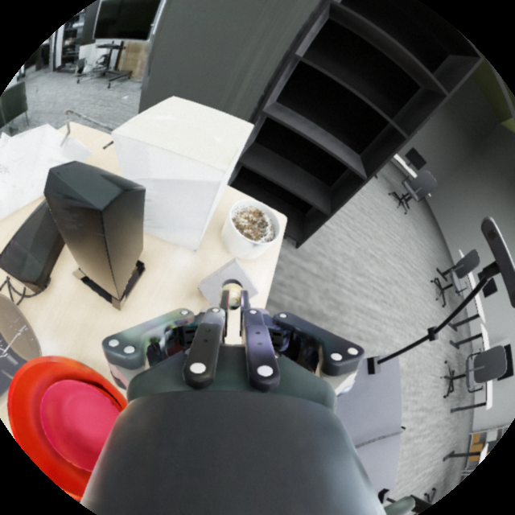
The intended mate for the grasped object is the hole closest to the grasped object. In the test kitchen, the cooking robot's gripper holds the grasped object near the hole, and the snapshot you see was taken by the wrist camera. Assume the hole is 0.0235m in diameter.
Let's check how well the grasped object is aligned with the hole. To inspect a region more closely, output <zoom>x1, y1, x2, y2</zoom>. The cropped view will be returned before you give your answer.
<zoom>180, 220, 280, 320</zoom>
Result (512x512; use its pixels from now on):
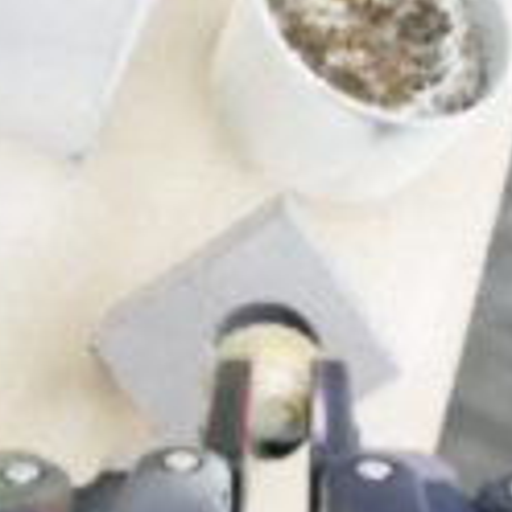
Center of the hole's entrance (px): (264, 356)
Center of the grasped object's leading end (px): (266, 383)
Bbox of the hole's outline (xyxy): [207, 302, 321, 410]
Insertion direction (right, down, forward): [-0.11, -0.13, 0.99]
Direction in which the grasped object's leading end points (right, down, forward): [-0.12, -0.11, 0.99]
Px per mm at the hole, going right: 4.8
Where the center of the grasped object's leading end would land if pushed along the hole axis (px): (268, 324)
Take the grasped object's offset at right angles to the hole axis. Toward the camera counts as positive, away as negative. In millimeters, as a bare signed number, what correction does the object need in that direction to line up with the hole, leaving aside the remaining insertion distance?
-6.9
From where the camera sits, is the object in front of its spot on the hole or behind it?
in front
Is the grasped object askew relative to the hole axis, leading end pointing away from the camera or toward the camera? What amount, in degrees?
1 degree away
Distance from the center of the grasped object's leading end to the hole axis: 7.0 mm
